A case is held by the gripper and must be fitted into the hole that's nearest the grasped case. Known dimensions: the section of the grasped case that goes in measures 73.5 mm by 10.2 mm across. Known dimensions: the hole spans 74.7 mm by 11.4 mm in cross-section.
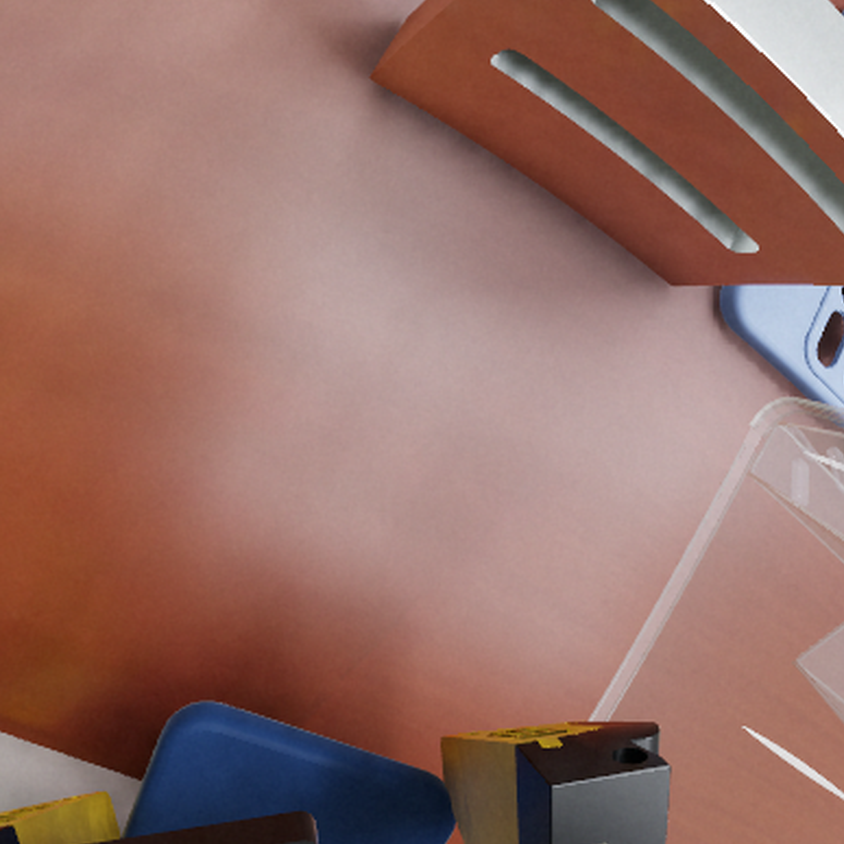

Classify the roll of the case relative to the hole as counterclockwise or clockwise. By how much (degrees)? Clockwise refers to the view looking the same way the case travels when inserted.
4° counterclockwise
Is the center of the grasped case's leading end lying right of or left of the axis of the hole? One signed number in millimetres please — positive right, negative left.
+2.0
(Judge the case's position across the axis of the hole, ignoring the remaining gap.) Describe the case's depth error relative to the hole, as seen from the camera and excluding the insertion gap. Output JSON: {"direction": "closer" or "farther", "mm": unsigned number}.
{"direction": "farther", "mm": 2.2}
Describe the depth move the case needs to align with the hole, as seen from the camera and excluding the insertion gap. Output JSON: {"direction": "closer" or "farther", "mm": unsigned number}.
{"direction": "closer", "mm": 2.2}
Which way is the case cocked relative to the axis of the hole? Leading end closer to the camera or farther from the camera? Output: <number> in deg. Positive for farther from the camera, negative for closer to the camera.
-10
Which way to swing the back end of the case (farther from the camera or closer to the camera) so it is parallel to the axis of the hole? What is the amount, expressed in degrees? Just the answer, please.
10° closer
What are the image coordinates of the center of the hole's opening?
[635, 153]
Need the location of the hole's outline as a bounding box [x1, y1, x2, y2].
[486, 45, 764, 253]
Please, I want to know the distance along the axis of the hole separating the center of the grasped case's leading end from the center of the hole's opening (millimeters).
152.1
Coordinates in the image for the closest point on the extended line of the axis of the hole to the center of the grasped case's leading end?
[323, 743]
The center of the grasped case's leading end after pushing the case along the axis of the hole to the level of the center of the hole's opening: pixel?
[642, 162]
